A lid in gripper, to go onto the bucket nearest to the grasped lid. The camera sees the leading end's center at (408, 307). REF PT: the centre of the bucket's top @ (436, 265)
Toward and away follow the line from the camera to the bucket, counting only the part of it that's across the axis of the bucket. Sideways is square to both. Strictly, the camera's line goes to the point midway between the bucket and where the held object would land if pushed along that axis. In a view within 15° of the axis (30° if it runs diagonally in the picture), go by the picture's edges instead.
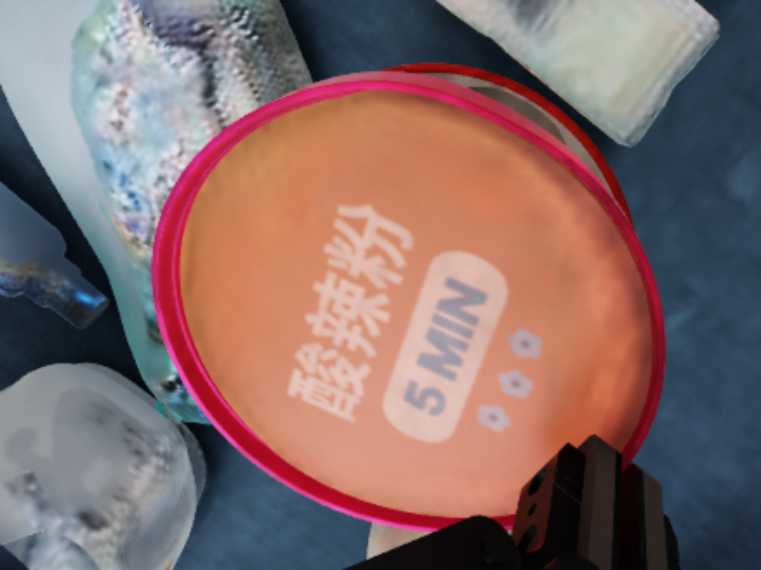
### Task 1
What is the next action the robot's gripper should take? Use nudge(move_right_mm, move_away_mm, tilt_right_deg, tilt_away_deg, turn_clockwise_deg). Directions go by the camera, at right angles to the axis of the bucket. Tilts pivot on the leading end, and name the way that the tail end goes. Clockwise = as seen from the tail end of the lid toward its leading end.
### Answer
nudge(0.9, -4.8, -1, -10, 0)

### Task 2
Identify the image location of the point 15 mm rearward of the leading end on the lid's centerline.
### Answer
(389, 341)

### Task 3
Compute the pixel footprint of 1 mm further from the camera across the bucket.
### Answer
3.4

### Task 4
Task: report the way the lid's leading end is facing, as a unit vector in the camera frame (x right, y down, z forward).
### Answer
[0.23, -0.30, 0.93]

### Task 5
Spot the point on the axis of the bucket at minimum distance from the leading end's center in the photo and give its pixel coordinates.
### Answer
(420, 293)

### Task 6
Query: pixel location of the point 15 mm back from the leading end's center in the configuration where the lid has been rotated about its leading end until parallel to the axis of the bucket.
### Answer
(394, 332)

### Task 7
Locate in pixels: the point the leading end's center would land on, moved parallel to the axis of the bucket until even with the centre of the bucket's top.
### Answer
(425, 277)

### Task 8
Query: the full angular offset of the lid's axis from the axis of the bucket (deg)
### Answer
10°
